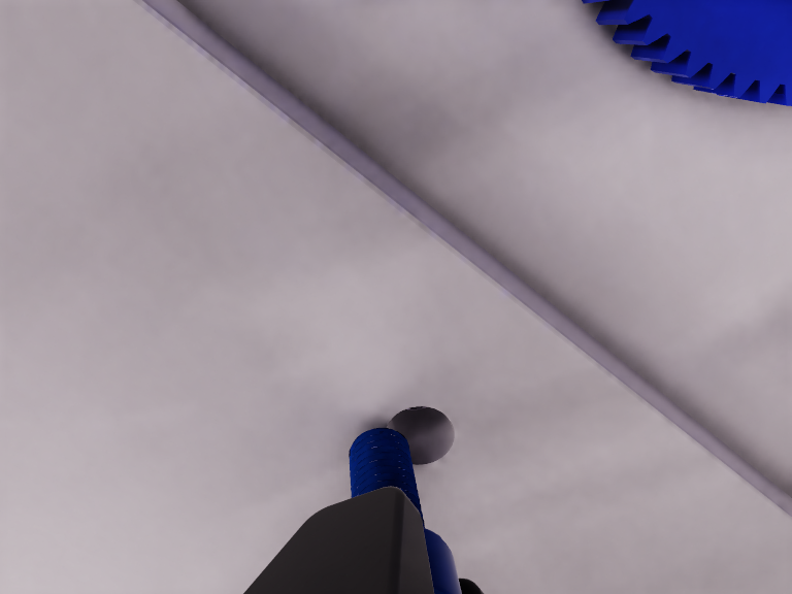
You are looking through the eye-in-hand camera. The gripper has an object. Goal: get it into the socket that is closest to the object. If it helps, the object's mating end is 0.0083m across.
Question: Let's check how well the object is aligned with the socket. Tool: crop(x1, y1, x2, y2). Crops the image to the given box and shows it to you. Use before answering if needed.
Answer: crop(280, 300, 510, 530)
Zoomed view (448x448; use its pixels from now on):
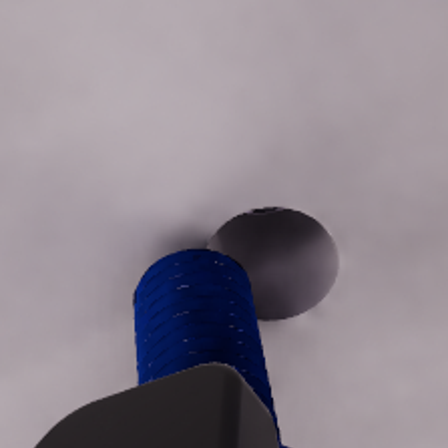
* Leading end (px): (192, 293)
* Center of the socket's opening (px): (271, 267)
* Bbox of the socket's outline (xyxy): [205, 211, 337, 320]
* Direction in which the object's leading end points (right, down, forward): [-0.09, -0.39, 0.92]
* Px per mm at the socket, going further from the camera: 12.0
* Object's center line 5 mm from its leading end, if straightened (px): (192, 341)
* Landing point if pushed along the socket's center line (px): (192, 282)
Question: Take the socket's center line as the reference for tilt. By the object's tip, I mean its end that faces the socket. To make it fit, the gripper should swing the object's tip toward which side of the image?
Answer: Right
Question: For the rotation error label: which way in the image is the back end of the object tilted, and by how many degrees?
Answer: Right, 4°
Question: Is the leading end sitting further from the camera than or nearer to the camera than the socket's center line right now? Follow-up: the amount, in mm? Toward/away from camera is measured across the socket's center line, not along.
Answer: Further, 0.9 mm
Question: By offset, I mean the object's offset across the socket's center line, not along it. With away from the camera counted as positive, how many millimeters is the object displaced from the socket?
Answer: 0.9 mm
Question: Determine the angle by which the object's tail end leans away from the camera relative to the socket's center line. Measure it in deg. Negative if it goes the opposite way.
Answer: 0
